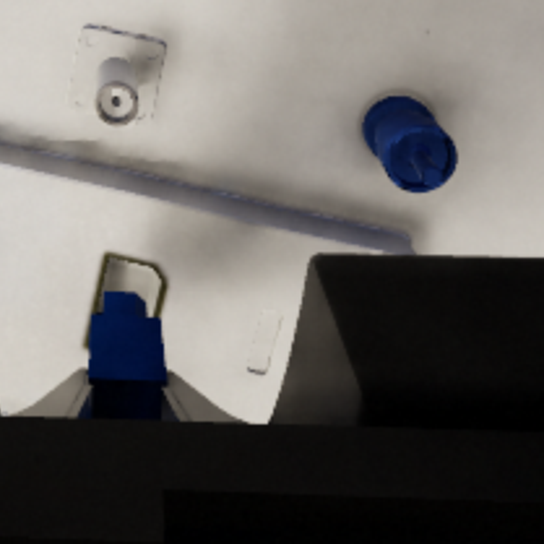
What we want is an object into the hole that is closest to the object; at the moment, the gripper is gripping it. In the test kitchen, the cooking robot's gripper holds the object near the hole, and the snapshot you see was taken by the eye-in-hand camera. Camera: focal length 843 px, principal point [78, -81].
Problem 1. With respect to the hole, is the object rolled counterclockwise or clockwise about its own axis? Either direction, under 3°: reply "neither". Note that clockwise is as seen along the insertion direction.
Counterclockwise

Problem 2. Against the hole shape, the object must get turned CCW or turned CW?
CW

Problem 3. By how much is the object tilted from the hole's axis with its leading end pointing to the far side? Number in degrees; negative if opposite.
0

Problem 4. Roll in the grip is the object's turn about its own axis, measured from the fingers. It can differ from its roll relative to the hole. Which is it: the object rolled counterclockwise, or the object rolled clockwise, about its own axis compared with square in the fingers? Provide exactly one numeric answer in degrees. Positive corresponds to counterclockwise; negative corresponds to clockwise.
0

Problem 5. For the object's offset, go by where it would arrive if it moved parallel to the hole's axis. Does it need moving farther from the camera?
Yes.

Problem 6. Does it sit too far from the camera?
No.

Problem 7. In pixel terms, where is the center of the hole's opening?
[126, 308]

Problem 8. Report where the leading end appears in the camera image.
[124, 333]

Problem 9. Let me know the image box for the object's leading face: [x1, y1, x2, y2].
[102, 290, 146, 374]

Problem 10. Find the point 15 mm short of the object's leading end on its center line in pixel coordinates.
[125, 390]

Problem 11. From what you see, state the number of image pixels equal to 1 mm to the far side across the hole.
4.6

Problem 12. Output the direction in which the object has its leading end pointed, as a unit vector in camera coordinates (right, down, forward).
[0.04, -0.16, 0.99]

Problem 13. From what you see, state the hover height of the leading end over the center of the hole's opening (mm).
14.6

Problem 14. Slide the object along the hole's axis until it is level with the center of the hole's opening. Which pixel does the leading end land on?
[125, 286]

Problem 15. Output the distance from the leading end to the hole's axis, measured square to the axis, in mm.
4.7
